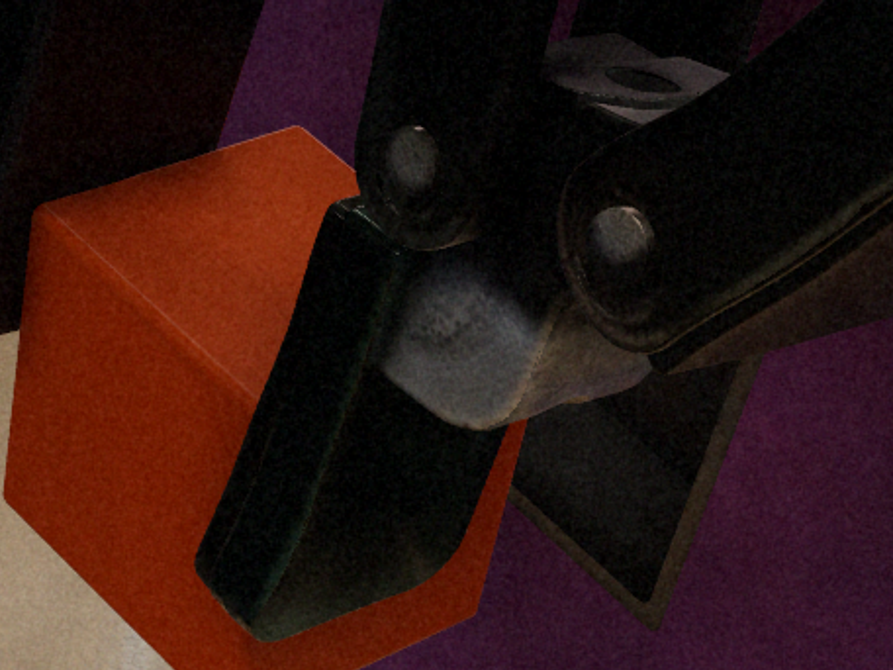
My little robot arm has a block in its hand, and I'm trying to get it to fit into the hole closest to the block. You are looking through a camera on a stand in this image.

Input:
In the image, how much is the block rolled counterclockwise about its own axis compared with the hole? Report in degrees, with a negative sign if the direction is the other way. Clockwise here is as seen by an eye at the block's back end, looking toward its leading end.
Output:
3
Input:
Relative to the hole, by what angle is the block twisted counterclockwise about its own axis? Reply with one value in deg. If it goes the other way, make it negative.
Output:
3
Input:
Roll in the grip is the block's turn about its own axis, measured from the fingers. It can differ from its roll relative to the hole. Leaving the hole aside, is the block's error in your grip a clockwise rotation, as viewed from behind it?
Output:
No
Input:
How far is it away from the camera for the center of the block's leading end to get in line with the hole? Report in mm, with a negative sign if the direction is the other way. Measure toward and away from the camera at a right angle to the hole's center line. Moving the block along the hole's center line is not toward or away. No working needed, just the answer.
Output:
8
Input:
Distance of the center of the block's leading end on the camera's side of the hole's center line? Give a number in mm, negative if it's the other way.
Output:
8
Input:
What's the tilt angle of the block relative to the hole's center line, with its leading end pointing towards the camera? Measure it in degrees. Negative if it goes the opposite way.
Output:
1
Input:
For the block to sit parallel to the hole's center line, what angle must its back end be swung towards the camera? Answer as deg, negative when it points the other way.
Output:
1
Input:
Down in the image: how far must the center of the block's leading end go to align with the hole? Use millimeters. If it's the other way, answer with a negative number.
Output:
6
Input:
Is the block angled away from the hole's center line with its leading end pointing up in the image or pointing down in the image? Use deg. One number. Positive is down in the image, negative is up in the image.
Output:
1
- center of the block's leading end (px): (392, 370)
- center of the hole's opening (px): (568, 368)
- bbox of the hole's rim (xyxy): [411, 121, 747, 607]
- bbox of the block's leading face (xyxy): [249, 117, 557, 617]
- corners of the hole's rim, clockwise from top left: (486, 121), (747, 340), (646, 607), (411, 392)
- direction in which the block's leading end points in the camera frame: [0.71, -0.34, 0.62]
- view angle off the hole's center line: 50 degrees
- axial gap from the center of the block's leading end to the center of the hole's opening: 25 mm
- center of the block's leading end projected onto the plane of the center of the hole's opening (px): (597, 285)
